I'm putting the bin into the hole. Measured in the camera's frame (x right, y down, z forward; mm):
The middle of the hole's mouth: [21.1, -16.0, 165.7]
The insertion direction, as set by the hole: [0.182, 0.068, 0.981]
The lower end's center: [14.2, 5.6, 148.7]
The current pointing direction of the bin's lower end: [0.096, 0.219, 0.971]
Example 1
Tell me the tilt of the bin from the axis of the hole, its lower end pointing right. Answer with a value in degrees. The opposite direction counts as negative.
-4.9
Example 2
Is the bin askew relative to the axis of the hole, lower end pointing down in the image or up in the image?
down
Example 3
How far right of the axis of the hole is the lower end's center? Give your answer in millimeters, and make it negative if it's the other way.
-3.9
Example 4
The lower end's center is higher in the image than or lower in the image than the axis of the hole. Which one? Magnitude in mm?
lower, 22.7 mm
